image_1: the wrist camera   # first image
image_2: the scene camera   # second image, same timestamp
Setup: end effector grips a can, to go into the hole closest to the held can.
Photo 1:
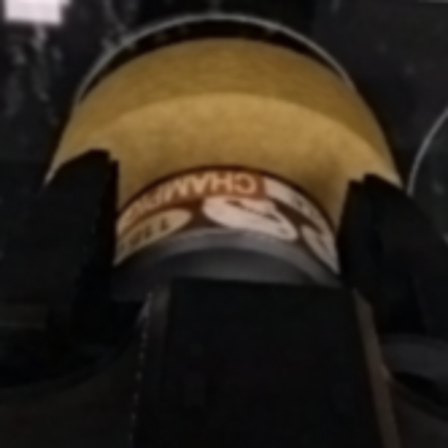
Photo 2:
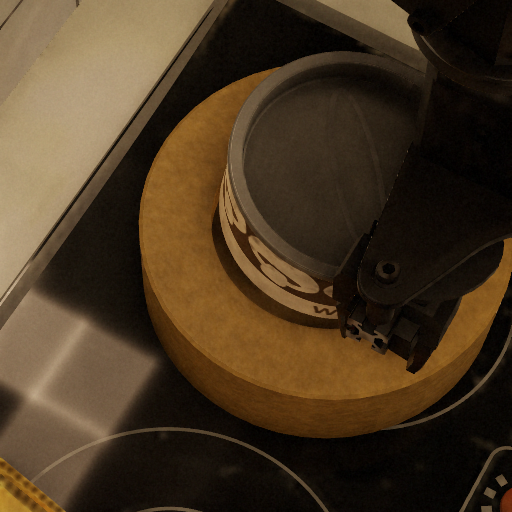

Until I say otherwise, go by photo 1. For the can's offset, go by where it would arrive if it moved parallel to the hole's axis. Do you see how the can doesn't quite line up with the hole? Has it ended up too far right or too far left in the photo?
It's ended up too far left.
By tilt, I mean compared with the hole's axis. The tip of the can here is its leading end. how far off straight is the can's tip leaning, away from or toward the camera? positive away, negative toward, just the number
+7°
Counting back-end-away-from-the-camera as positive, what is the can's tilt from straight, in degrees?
-7 degrees
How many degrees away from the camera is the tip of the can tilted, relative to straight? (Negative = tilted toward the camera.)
7°
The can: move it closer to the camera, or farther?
Farther
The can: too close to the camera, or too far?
Too close
